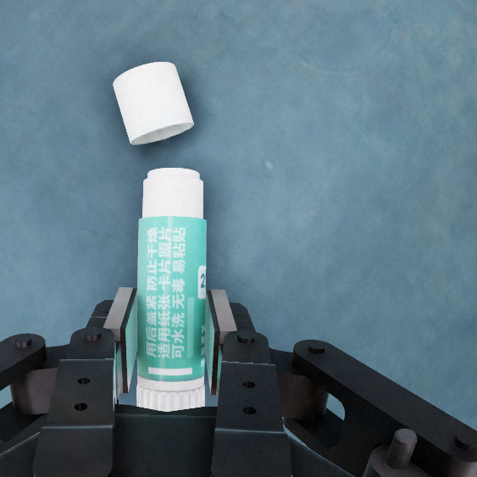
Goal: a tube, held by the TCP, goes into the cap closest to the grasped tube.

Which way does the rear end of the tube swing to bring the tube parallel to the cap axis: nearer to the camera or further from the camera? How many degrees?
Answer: further, 9°
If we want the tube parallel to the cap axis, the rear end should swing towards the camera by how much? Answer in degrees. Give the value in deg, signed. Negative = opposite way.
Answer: -9
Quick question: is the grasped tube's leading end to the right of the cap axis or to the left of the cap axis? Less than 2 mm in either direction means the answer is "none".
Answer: none
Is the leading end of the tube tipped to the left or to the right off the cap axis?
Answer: right
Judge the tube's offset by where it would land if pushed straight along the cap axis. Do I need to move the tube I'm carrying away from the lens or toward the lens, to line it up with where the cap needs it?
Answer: I need to move it away from the lens.
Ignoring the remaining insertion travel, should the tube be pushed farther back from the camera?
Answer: Yes.
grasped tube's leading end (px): (173, 173)
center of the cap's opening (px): (162, 134)
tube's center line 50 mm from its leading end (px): (171, 313)
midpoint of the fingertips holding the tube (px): (171, 320)
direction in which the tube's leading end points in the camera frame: [0.01, -1.00, 0.03]
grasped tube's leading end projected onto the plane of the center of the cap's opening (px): (160, 131)
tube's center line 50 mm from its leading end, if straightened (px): (213, 304)
